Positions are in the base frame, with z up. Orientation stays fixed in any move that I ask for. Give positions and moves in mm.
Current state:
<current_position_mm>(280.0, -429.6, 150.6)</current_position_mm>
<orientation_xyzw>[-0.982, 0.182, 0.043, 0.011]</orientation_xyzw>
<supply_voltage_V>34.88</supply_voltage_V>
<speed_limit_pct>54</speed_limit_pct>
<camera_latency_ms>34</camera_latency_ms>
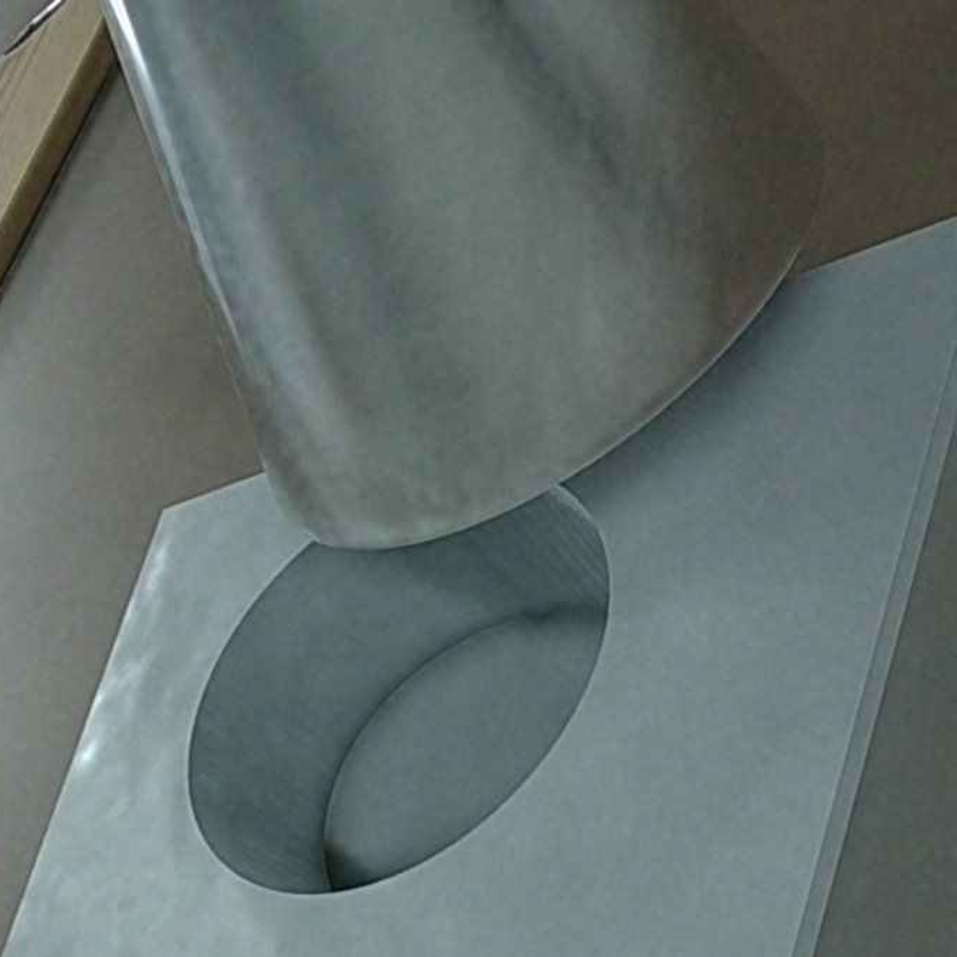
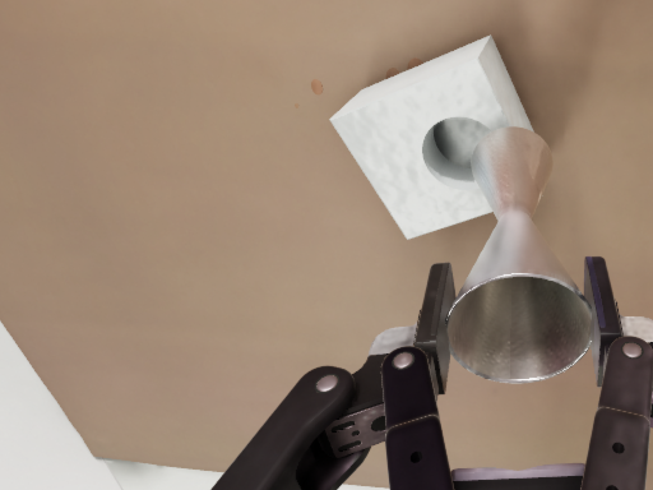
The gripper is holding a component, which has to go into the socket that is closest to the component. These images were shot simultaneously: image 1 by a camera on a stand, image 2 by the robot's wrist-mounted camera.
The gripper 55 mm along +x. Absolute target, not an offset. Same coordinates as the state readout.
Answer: (335.0, -429.6, 150.6)
